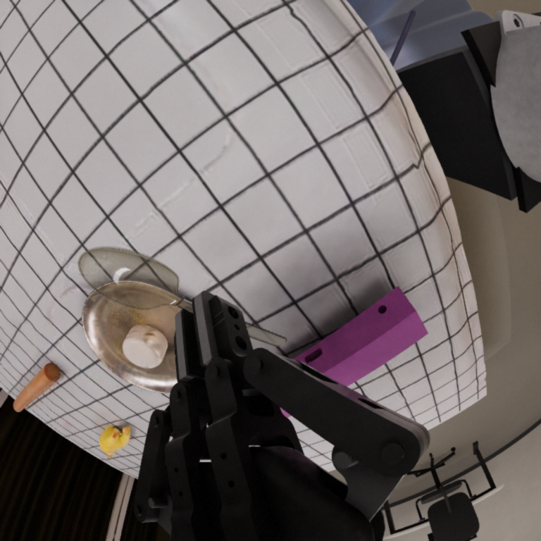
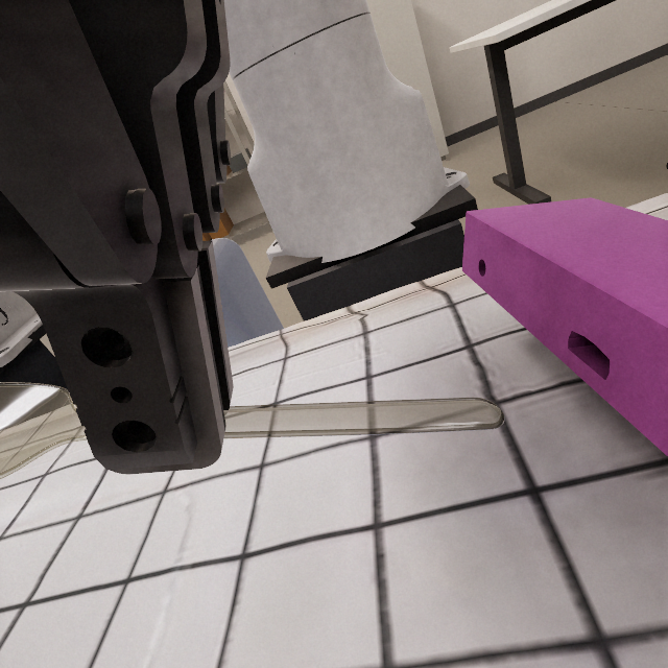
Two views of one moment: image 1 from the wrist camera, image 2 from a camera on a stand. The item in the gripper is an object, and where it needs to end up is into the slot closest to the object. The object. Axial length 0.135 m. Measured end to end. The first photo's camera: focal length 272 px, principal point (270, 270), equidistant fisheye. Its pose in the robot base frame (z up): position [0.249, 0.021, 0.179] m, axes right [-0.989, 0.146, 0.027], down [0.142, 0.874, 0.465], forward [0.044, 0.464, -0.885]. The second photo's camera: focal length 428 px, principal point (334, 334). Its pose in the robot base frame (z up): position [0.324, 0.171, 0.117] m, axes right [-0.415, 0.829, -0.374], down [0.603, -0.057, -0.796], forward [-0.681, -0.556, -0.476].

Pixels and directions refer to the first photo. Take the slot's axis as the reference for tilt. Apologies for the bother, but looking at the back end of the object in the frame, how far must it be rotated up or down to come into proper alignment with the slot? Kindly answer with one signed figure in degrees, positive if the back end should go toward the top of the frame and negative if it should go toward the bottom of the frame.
+3°

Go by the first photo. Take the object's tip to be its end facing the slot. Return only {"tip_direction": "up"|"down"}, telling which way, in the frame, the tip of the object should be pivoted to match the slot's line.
{"tip_direction": "down"}

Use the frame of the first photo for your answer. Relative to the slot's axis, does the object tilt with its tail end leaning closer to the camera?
Yes

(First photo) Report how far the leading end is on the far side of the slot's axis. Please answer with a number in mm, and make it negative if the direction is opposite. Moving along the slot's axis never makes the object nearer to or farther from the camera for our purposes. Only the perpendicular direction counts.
10.3

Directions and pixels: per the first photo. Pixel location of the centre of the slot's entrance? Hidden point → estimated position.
(313, 356)

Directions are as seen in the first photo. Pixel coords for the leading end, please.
(284, 343)

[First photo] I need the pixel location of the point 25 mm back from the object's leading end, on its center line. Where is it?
(260, 334)

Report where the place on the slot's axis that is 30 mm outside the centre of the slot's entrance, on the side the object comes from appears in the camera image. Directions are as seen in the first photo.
(288, 344)

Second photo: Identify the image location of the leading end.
(502, 411)

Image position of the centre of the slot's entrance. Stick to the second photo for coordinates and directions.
(587, 352)

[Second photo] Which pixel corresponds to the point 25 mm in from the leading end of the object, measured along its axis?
(391, 416)

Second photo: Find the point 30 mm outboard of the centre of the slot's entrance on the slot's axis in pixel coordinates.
(461, 369)

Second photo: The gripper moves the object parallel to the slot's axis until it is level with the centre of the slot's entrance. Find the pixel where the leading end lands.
(600, 397)

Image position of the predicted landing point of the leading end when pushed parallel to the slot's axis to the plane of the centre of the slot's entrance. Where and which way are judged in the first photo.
(302, 352)
